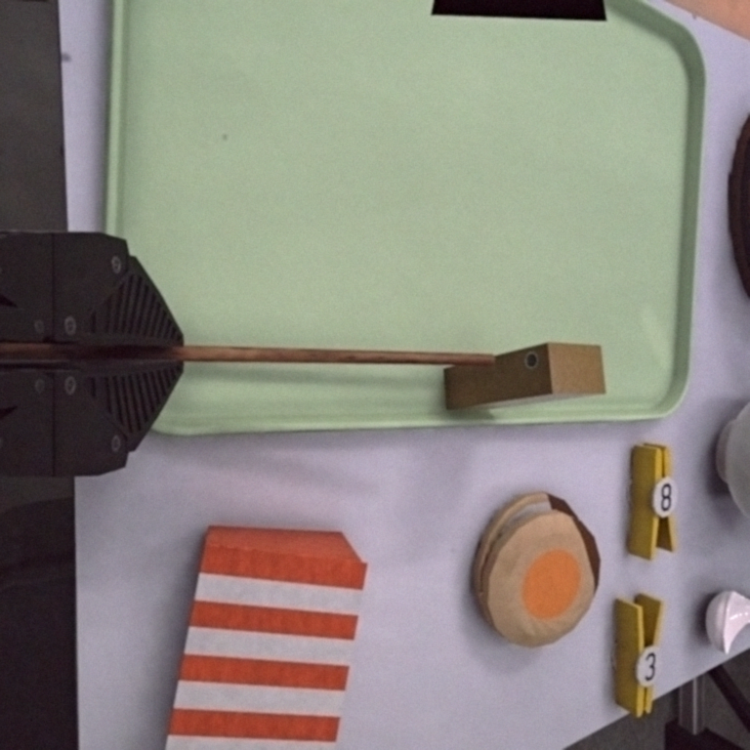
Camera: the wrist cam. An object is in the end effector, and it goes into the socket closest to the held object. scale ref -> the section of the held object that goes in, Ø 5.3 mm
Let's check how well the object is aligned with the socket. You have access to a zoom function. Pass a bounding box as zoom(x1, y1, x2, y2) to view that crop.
zoom(430, 290, 560, 420)
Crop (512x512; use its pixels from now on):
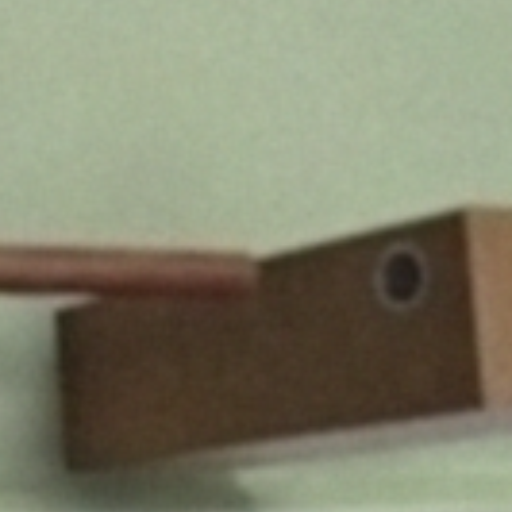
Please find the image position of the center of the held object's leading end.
[249, 274]
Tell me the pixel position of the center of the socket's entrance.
[401, 276]
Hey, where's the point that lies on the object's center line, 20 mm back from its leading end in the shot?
[83, 271]
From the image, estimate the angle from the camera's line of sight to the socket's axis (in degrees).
44 degrees
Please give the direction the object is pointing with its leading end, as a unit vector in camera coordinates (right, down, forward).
[0.95, 0.01, 0.30]
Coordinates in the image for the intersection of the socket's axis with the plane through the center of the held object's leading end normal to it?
[302, 272]
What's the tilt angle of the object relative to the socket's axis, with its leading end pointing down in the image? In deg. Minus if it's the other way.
-1
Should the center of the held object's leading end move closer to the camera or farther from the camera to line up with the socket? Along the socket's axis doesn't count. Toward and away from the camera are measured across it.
closer
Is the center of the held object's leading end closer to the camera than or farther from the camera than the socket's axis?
farther
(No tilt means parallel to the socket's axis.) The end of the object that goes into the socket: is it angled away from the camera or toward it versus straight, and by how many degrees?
Toward the camera, 13°
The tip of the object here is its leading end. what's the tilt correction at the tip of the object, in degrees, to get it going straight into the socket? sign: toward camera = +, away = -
-13°
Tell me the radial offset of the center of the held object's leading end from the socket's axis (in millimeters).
8.2 mm
